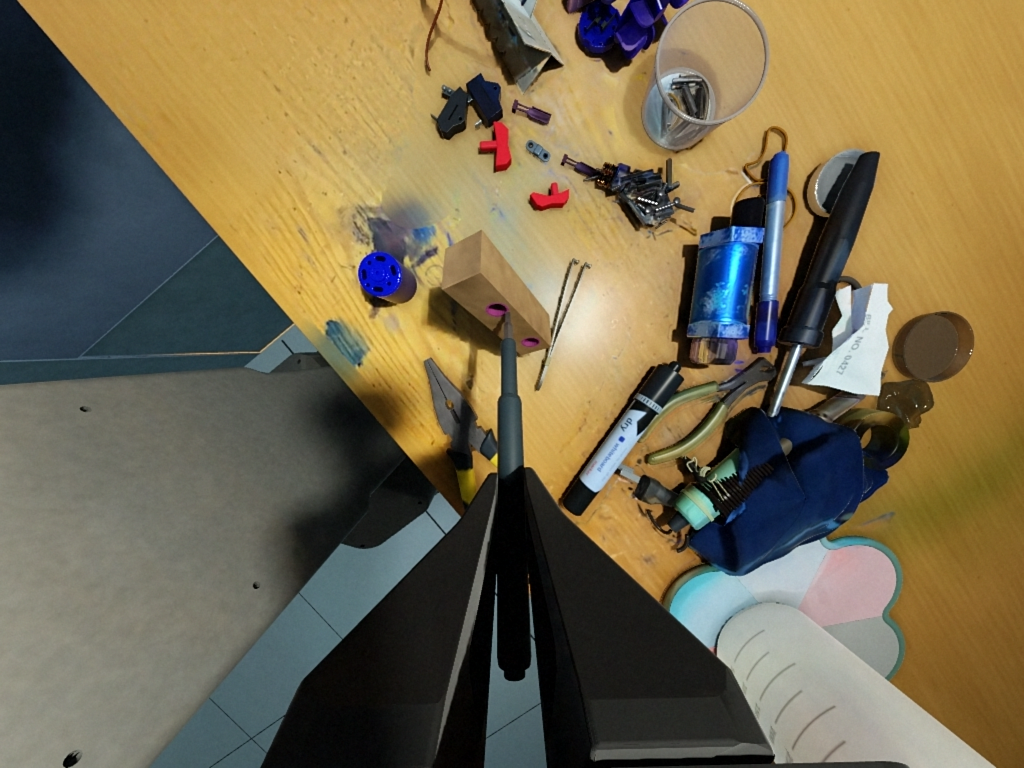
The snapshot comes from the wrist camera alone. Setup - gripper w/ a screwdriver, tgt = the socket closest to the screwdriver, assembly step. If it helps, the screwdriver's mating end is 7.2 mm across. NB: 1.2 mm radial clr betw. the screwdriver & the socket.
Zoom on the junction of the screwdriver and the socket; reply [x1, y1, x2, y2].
[460, 290, 560, 390]
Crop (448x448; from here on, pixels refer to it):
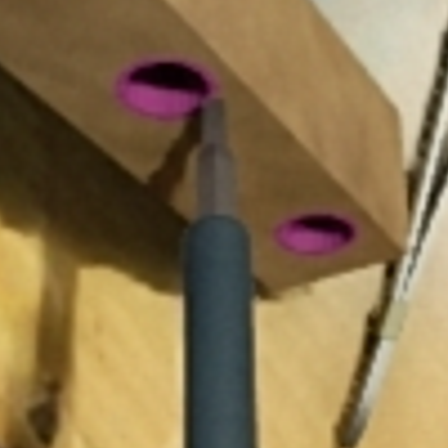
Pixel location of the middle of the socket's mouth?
[166, 89]
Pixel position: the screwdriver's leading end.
[214, 99]
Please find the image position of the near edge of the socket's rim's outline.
[165, 62]
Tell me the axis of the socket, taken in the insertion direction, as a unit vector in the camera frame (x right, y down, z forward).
[-0.01, -0.93, 0.37]
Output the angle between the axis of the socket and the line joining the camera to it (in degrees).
54
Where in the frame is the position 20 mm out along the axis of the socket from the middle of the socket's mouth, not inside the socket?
[164, 248]
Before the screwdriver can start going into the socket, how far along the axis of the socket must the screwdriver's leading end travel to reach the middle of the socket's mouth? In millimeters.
1.3 mm
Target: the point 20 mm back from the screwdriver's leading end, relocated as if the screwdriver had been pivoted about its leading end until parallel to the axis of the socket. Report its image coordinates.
[215, 259]
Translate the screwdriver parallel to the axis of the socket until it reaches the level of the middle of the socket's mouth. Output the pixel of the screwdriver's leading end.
[214, 89]
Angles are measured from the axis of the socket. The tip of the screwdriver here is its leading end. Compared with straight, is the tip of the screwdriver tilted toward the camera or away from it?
The tip is tilted 4° away from the camera.
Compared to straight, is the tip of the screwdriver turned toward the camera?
No
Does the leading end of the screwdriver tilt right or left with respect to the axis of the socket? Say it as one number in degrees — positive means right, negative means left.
0
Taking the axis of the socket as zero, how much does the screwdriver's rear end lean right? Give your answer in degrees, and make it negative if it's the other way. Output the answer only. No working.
0
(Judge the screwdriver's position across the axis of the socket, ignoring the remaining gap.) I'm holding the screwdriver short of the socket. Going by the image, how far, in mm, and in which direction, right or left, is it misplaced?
5.3 mm, right
